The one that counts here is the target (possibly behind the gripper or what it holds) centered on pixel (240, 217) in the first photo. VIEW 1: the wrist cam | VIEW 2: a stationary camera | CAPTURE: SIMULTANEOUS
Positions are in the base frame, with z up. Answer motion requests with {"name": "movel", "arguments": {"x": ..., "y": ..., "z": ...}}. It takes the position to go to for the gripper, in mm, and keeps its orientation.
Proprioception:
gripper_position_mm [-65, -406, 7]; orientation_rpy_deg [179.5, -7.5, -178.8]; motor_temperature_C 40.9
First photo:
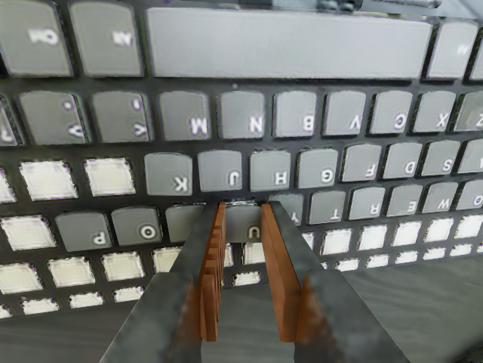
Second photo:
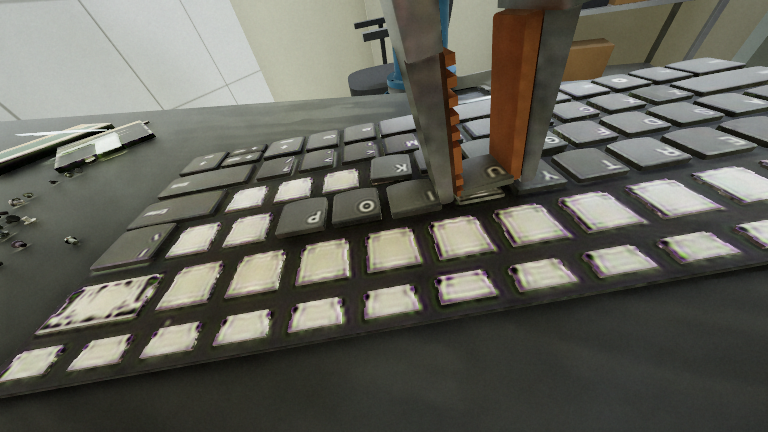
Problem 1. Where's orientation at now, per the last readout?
[179.5, -7.5, -178.8]
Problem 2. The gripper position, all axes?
[-65, -406, 7]
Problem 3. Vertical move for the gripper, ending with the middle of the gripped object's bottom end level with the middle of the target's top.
{"name": "movel", "arguments": {"x": -65, "y": -406, "z": 3}}
